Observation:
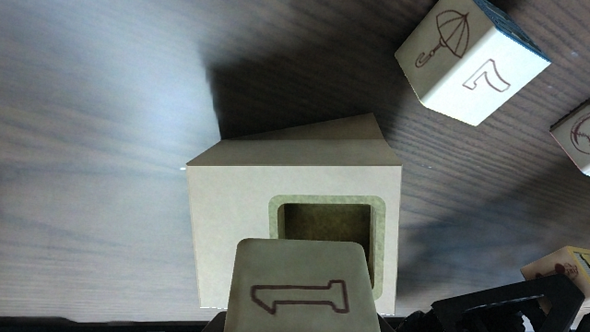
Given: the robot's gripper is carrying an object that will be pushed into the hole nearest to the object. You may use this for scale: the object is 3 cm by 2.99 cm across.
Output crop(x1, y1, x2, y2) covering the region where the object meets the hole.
crop(170, 12, 490, 332)
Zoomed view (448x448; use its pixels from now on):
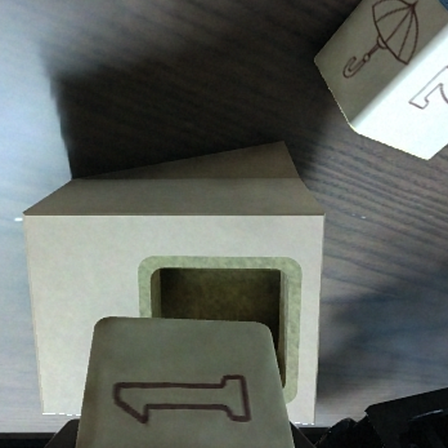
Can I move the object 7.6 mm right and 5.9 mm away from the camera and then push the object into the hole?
Not yet. Swing the object's rear end 7° left and 20° towards the camera, pivoting on its leading end. Turn it 6° counterclockwise, as seen from its rear end. Then make that move, and guide it straight in.
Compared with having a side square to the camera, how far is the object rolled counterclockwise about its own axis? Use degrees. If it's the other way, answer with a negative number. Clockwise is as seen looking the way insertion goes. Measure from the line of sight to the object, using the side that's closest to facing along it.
-5
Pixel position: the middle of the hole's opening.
(218, 332)
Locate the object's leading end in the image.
(178, 375)
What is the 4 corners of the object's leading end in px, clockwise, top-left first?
(93, 313), (273, 321), (247, 426), (97, 421)
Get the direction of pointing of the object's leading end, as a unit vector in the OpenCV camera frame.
[-0.01, -0.58, 0.81]
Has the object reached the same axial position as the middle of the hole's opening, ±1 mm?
No
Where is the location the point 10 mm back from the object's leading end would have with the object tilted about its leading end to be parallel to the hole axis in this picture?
(172, 409)
